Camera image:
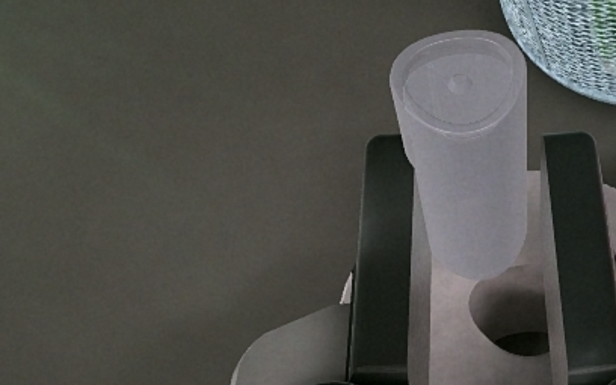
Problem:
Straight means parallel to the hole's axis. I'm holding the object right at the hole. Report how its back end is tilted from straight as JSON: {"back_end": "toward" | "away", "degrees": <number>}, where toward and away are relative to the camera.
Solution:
{"back_end": "toward", "degrees": 9}
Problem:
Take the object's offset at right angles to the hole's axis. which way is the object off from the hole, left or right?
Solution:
left
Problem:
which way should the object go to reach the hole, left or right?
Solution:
right
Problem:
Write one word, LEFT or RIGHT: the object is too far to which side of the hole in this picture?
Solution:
LEFT
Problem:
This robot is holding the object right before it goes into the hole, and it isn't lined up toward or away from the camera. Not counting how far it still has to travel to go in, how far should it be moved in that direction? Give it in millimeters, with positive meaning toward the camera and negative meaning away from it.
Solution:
+3 mm
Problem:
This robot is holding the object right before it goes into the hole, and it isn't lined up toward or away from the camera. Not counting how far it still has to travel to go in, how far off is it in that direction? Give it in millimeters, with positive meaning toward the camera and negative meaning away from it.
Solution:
-3 mm
